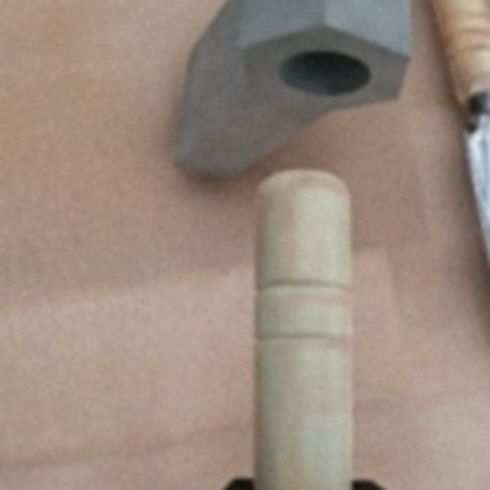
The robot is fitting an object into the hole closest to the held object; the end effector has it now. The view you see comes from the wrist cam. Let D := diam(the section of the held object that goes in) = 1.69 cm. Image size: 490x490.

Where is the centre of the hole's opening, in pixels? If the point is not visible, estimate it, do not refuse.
[324, 74]
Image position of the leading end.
[302, 179]
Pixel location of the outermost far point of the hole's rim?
[322, 95]
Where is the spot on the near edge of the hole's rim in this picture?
[326, 50]
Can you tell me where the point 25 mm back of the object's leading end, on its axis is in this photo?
[302, 316]
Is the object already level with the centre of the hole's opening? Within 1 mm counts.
no
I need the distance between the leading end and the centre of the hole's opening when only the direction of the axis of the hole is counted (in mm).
23.5
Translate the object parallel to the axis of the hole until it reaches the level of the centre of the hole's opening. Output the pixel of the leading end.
[309, 67]
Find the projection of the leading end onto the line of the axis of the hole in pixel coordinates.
[318, 184]
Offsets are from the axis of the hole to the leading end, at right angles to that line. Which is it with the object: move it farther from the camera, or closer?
Move it farther from the camera, 2.3 mm.
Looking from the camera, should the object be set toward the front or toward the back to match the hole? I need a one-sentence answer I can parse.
It should be set toward the back.
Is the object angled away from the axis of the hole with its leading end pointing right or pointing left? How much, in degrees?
4° left
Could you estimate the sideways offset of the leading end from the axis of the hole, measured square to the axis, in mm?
3.8
